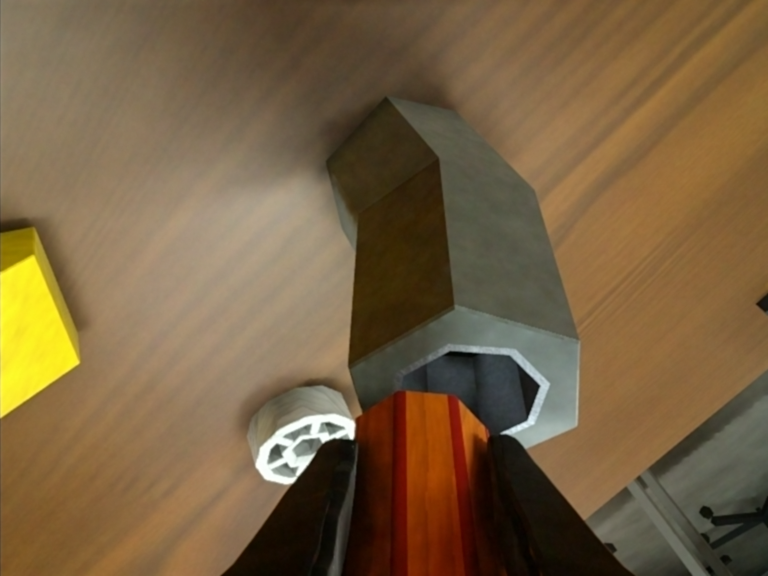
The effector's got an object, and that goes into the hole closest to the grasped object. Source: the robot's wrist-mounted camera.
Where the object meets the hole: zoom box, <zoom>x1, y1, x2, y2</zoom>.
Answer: <zoom>230, 166, 640, 576</zoom>
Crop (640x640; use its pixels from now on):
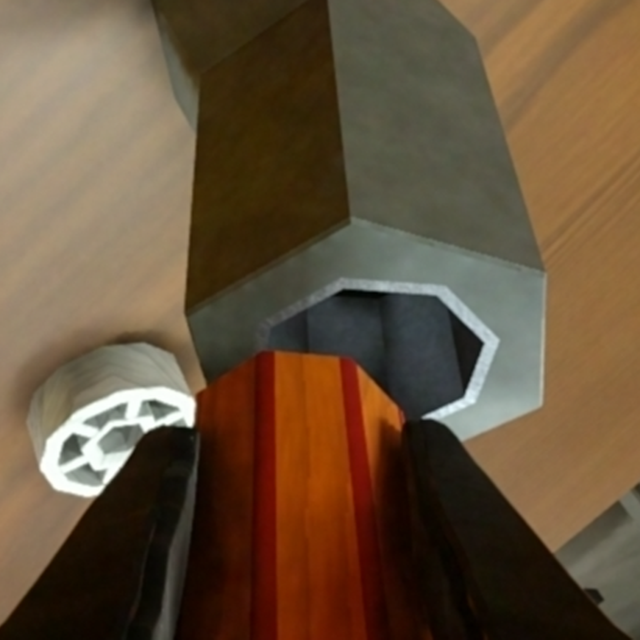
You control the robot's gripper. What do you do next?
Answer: Tilt the object's tail end 13° farther from the camera, pivoting on its leading end. Shift the object 0.0085 m right and 0.0015 m closer to the camera. Then slide it straight in.
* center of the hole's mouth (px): [370, 364]
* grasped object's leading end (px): [294, 434]
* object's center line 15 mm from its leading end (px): [297, 547]
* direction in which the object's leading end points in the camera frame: [0.02, -0.47, 0.88]
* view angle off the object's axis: 41°
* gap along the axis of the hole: 0.0074 m
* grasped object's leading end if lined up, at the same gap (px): [376, 421]
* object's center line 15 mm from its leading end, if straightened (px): [298, 570]
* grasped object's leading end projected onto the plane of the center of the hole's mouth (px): [292, 377]
